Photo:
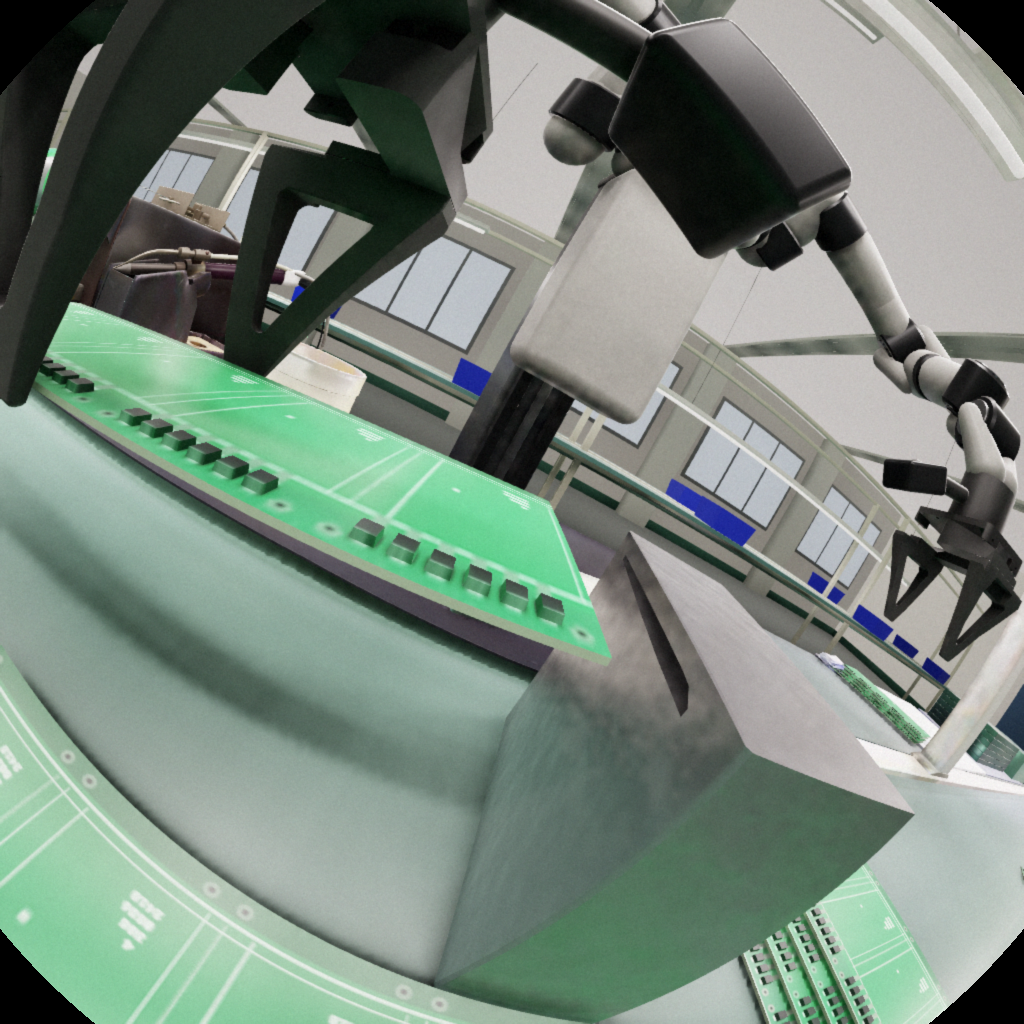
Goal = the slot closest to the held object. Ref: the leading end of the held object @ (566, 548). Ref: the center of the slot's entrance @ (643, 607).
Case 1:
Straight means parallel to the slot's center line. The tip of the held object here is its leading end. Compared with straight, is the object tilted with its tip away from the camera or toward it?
It's tilted with its tip away from the camera.

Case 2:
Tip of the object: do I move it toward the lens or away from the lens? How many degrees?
Toward the lens, 8°

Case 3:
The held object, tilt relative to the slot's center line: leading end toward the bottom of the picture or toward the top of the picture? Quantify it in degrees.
Up, 6°

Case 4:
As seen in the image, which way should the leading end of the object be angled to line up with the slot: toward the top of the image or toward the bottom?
bottom

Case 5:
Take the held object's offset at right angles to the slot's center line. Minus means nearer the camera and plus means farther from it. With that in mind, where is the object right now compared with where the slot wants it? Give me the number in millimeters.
-7 mm

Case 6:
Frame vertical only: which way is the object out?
Toward the top

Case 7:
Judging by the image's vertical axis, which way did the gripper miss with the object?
Up
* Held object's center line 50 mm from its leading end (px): (332, 446)
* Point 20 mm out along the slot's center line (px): (565, 563)
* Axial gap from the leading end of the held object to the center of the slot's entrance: 22 mm
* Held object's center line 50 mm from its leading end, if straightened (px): (354, 428)
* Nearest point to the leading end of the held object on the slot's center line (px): (557, 558)
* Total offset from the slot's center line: 7 mm
